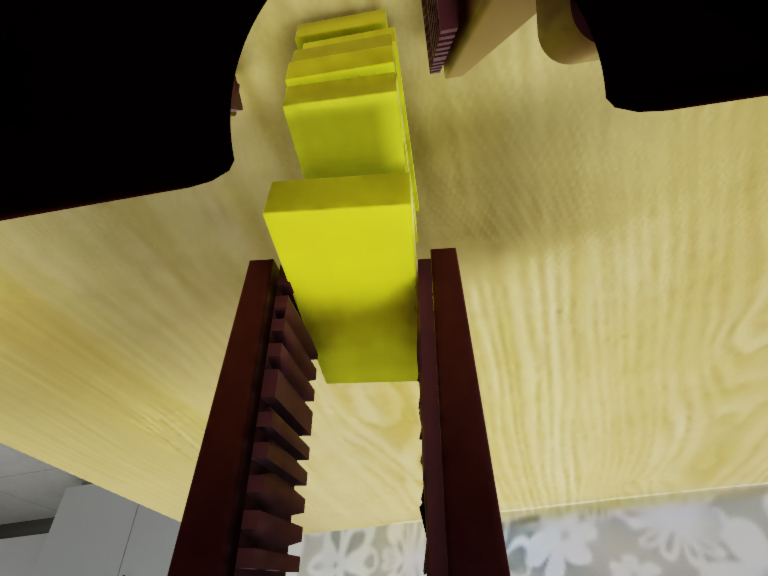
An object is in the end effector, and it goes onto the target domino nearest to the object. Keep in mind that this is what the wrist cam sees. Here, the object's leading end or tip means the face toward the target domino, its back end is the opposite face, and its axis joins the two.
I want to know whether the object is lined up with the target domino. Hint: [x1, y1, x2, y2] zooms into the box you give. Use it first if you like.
[150, 30, 570, 450]
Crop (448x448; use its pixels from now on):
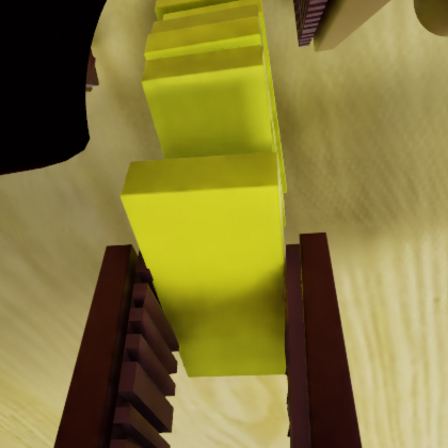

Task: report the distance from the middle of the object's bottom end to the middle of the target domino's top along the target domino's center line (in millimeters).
22

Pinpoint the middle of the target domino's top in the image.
(224, 183)

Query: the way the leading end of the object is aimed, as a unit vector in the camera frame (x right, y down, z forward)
[0.03, -0.75, 0.66]

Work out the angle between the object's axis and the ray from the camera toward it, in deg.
48

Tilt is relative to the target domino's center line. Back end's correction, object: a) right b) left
a

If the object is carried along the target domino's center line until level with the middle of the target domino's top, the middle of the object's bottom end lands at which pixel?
(225, 185)

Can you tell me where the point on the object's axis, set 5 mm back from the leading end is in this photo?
(223, 291)

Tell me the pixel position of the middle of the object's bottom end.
(225, 268)

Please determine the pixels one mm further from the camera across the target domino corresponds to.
4.1

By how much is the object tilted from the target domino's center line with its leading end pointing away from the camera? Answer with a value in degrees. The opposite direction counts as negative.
0

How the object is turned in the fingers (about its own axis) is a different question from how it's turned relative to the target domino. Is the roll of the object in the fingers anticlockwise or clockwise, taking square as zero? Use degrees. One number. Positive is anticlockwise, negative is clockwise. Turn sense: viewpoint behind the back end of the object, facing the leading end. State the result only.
-1

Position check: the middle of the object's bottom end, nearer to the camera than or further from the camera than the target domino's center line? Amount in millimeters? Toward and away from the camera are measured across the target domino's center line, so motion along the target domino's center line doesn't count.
1 mm further

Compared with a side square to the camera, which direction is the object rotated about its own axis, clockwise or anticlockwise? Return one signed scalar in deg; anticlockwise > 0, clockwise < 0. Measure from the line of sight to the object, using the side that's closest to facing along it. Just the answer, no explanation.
+11

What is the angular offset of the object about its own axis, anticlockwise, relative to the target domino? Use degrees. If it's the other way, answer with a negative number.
-1
